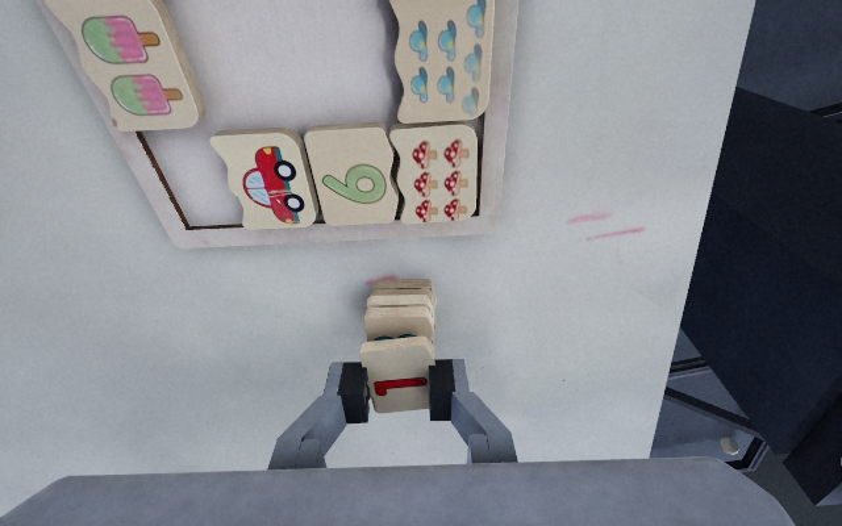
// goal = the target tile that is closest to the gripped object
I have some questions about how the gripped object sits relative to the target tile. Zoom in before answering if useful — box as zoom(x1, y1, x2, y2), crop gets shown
zoom(340, 270, 480, 410)
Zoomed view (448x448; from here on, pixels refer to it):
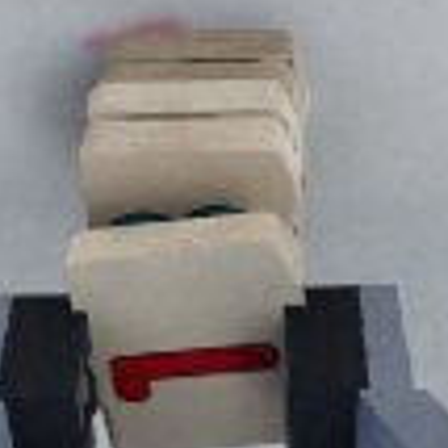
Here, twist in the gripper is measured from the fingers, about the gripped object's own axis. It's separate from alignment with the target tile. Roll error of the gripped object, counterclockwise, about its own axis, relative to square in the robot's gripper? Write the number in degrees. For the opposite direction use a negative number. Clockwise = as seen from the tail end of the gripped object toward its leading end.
5.9
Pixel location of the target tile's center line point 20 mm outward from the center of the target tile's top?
(190, 375)
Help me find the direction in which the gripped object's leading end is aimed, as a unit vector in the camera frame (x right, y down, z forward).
[-0.02, -0.50, 0.86]
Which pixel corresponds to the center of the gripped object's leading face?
(200, 322)
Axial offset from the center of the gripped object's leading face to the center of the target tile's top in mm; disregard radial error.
9.8 mm
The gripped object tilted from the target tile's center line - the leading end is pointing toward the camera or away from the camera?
away
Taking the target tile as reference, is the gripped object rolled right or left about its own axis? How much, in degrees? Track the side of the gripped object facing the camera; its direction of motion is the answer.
left, 5.7 deg
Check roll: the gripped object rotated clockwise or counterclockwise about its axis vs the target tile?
counterclockwise
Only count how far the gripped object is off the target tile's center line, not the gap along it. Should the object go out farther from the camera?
No
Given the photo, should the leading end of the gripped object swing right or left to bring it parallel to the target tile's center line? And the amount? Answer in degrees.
right, 0.3 deg
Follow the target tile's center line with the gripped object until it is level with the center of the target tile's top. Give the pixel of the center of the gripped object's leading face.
(202, 261)
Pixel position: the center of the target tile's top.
(195, 244)
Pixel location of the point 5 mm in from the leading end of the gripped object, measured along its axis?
(199, 352)
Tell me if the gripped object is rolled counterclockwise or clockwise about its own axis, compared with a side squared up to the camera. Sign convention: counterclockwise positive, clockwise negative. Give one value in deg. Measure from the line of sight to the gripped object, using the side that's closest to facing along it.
9.6
